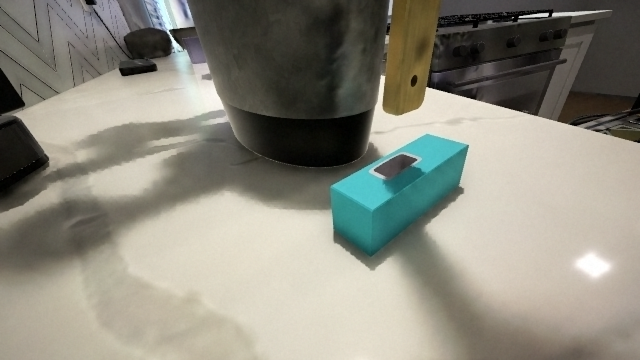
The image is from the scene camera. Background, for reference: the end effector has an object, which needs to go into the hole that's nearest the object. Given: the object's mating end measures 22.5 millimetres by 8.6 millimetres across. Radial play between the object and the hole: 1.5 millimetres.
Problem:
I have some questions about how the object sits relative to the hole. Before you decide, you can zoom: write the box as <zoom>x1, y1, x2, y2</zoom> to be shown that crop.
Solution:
<zoom>260, 0, 540, 280</zoom>
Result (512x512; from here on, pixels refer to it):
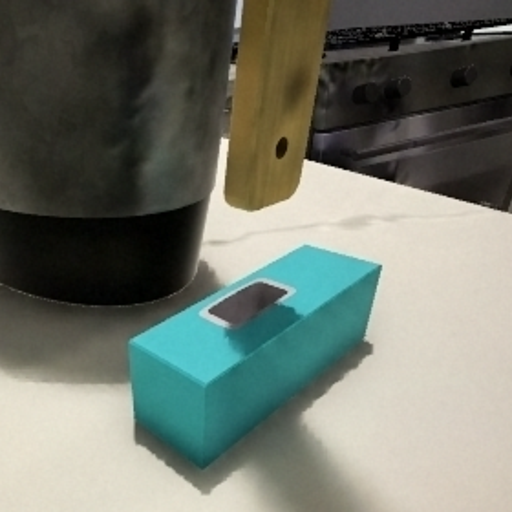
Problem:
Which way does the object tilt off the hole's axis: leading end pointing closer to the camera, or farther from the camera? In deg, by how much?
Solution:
closer, 2 degrees
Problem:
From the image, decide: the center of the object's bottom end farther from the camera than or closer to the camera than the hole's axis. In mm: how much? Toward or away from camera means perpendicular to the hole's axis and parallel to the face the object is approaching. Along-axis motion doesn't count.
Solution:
closer, 1.3 mm
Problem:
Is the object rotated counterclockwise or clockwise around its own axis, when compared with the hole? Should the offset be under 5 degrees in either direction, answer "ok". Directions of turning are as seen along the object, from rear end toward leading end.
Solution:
ok
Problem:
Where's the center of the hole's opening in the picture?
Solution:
(247, 301)
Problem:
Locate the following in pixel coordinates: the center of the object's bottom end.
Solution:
(259, 204)
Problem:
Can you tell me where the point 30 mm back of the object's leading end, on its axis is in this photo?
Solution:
(276, 69)
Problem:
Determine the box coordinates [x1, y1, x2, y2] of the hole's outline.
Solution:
[208, 282, 287, 324]
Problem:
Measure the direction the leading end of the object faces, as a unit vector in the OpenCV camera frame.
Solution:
[0.04, 0.85, 0.52]
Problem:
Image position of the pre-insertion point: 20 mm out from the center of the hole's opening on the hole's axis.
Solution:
(252, 236)
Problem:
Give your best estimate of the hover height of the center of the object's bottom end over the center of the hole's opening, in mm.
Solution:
29.2 mm
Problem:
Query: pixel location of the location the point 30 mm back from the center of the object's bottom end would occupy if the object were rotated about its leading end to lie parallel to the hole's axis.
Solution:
(270, 70)
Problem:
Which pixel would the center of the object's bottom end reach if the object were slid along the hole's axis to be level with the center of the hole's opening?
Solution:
(250, 303)
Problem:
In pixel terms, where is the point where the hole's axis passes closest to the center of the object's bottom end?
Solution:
(255, 202)
